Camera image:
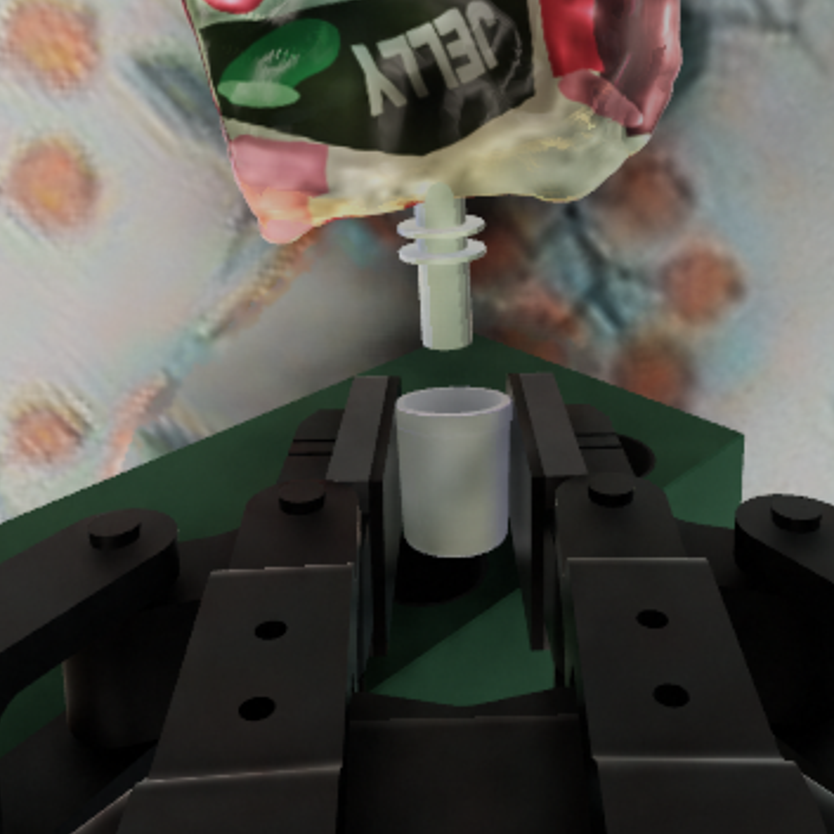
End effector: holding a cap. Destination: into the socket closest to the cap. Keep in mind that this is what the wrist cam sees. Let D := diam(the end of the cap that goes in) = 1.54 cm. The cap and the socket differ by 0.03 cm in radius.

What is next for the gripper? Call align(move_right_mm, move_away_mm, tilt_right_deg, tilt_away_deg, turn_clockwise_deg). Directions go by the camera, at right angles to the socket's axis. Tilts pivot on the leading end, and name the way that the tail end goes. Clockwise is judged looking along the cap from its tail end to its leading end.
align(-4.3, -1.6, -1, -13, 0)
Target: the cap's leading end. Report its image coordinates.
(456, 541)
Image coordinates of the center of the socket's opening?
(426, 566)
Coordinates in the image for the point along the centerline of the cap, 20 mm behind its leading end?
(452, 400)
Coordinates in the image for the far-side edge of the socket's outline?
(425, 532)
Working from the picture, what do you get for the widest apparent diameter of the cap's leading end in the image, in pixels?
103 px
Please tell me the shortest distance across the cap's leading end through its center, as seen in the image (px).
40 px
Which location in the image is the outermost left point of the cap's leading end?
(404, 543)
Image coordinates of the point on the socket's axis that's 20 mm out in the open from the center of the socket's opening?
(421, 437)
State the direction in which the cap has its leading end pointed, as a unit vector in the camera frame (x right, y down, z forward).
[0.02, 1.00, 0.04]
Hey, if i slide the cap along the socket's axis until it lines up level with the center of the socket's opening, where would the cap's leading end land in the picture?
(456, 557)
